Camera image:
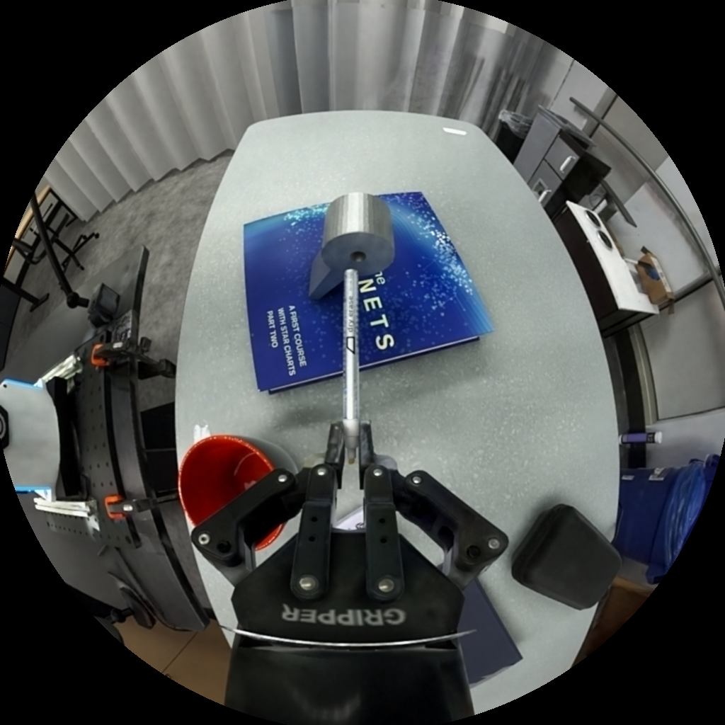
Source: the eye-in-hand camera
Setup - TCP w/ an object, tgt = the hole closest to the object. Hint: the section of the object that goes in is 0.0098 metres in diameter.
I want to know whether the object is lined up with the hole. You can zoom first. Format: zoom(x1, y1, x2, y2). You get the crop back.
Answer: zoom(290, 220, 390, 320)
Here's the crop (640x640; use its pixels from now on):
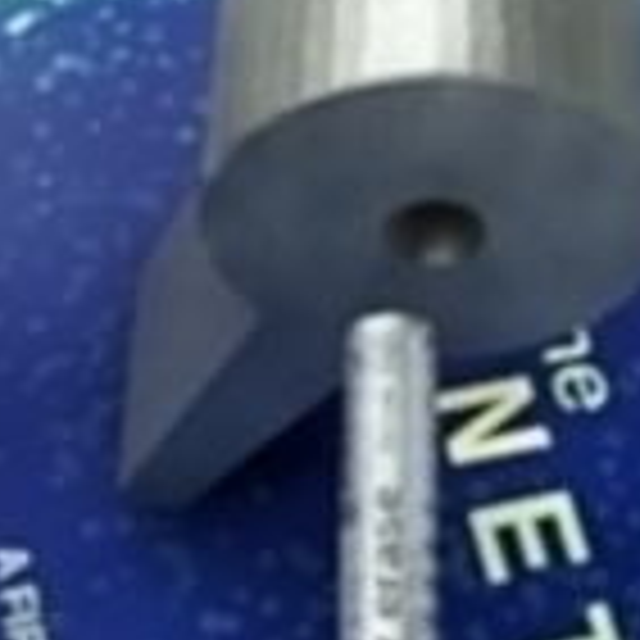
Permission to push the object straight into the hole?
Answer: No. Tilt the object's tail end 8° closer to the camera, pivoting on its leading end. Shift the object 0.47 cm right. Then guide it straight in.
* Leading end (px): [390, 331]
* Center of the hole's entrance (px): [434, 232]
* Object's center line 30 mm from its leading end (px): [389, 594]
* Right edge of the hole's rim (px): [488, 233]
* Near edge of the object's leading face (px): [390, 310]
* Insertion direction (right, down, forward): [-0.01, -0.97, 0.25]
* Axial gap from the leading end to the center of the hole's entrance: 1.35 cm
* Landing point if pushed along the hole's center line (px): [392, 234]
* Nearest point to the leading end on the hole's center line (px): [434, 330]
